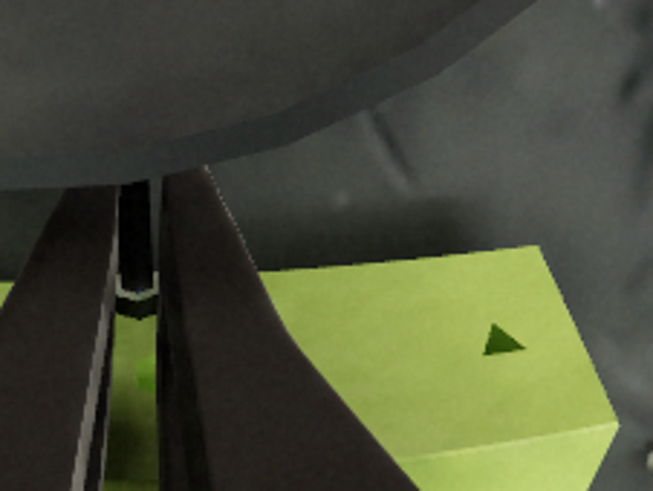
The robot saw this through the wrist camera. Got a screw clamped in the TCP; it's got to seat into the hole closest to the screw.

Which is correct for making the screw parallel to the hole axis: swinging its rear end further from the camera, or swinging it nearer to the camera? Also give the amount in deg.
nearer, 13.2°

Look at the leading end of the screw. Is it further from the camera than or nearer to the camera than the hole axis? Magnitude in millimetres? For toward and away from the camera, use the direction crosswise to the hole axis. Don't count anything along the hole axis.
further, 2.3 mm
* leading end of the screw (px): (138, 306)
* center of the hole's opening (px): (164, 374)
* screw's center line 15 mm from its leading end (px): (131, 186)
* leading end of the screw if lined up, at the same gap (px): (162, 320)
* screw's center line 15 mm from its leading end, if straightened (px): (132, 205)
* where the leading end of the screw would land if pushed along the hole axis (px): (141, 360)
